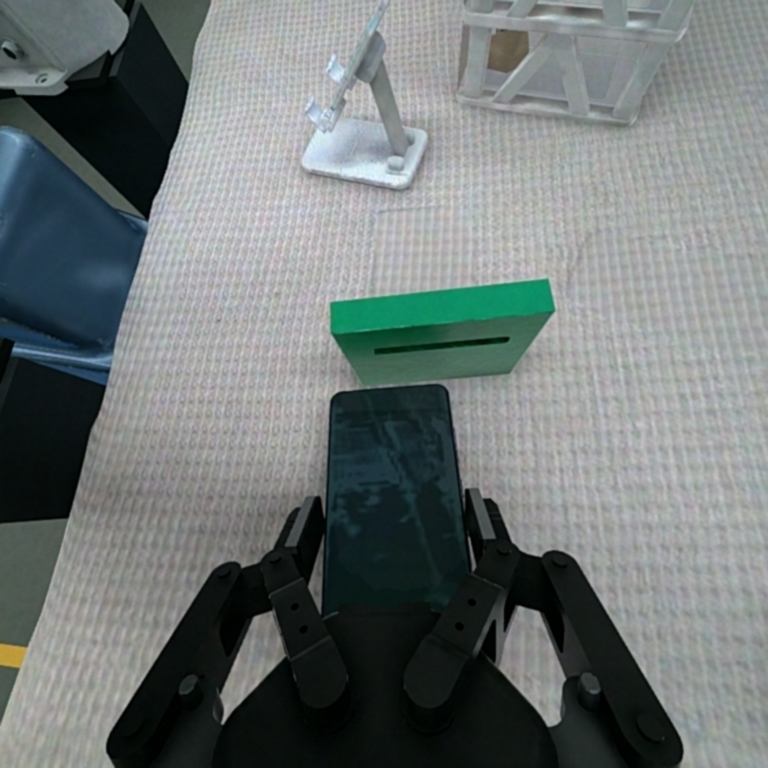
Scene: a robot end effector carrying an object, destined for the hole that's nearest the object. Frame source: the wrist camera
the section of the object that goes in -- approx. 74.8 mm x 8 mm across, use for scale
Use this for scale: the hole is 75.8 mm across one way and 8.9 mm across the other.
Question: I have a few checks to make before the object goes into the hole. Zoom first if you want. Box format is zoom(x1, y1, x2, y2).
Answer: zoom(130, 330, 480, 680)
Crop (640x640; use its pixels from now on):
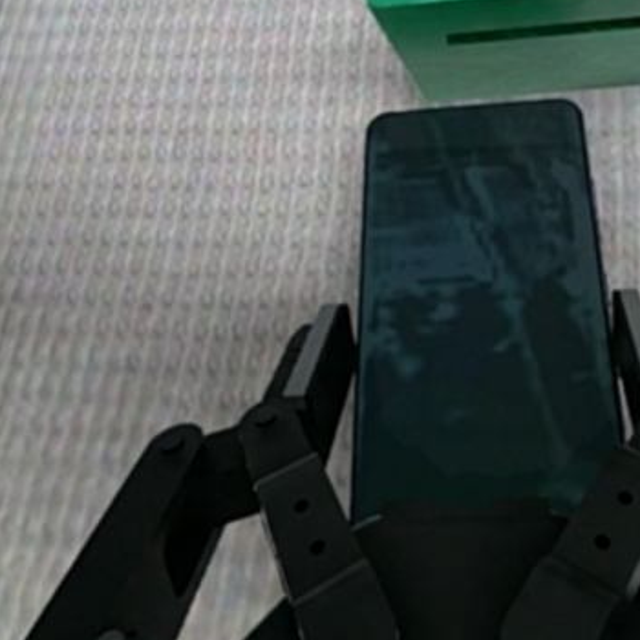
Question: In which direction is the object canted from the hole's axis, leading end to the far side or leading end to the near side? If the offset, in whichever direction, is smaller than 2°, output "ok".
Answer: Far side
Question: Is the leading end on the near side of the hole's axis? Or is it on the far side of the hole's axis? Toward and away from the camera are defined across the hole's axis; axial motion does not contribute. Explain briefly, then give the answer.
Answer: Leading end at (472,106), hole at (566,29)
Gap along the axis ≈ 13.7 mm
Pushed straight in, it lands at (470,69)
Its miss has a component of 31.7 px to the far side
Scale that way ≈ 1.11 px/mm
Offset = 31.7 / 1.11 = 28.6 mm
Answer: Far side
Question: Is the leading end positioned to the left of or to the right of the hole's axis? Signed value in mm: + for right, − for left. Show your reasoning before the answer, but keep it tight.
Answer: Leading end at (472,106), hole at (566,29)
Gap along the axis ≈ 13.7 mm
Pushed straight in, it lands at (470,69)
Its miss has a component of 98.6 px left
Scale that way ≈ 3.04 px/mm
Offset = 98.6 / 3.04 = 32.4 mm
Answer: -32.4
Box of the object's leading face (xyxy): [378, 95, 570, 117]
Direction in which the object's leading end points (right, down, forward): [-0.03, -0.89, 0.46]
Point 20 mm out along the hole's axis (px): (573,91)
